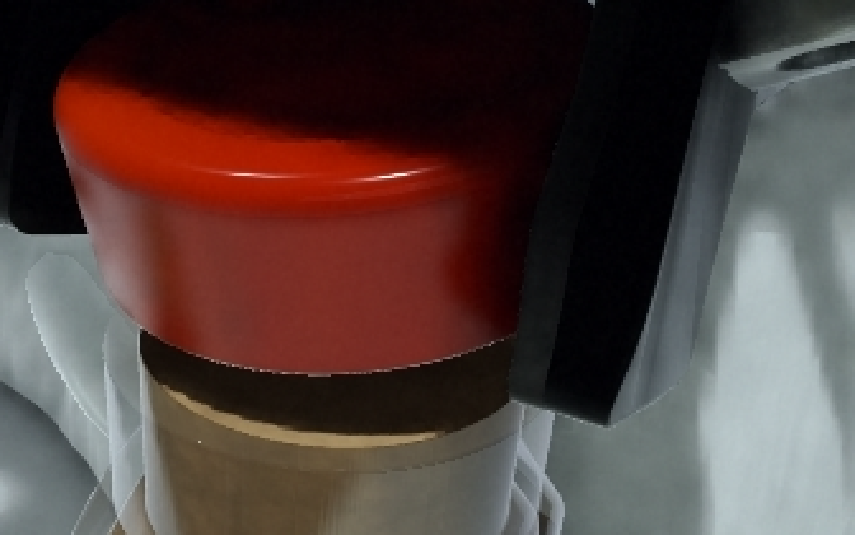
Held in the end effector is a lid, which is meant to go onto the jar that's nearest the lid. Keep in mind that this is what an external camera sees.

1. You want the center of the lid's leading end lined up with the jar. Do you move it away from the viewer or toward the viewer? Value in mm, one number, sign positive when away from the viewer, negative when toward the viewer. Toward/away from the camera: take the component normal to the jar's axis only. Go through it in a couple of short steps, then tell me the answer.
Leading end at (365, 208), jar at (341, 329)
Gap along the axis ≈ 8.8 mm
Pushed straight on, it lands at (359, 296)
Its miss has a component of 33.7 px away from the viewer
Scale that way ≈ 5.74 px/mm
Offset = 33.7 / 5.74 = 5.9 mm
Final answer: -5.9
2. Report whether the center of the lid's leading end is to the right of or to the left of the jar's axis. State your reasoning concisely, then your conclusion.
Leading end at (365, 208), jar at (341, 329)
Gap along the axis ≈ 8.8 mm
Pushed straight on, it lands at (359, 296)
Its miss has a component of 15.6 px to the right
Scale that way ≈ 11.47 px/mm
Offset = 15.6 / 11.47 = 1.4 mm
Final answer: right
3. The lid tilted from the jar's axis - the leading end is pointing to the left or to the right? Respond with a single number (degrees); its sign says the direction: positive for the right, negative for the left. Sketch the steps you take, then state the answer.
Leading end at (365, 208)
10 mm back along its center line: (351, 103)
If it were straight, that would be at (372, 97)
The difference has a component of 20.7 px to the left
At about 12.41 px/mm, that's 20.7 / 12.41 = 1.7 mm
Its tail end leans asin(1.7 / 10) = 10° that way, so its leading end points to the right
Final answer: 10
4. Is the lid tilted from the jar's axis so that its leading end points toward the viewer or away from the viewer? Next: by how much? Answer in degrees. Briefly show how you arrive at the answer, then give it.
If it were straight, the lid would be seen about 66° from end-on
It's seen about 58° from end-on
Its tail end leans 66 - 58 = 8° toward the viewer, so its leading end points away from the viewer
Final answer: 8° away
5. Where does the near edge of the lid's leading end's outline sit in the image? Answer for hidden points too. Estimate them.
(363, 379)
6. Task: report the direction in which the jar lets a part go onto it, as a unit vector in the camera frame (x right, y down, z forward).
[-0.12, 0.88, 0.47]
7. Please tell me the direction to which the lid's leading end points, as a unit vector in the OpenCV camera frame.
[0.03, 0.80, 0.60]
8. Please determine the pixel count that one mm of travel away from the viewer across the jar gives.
6.1
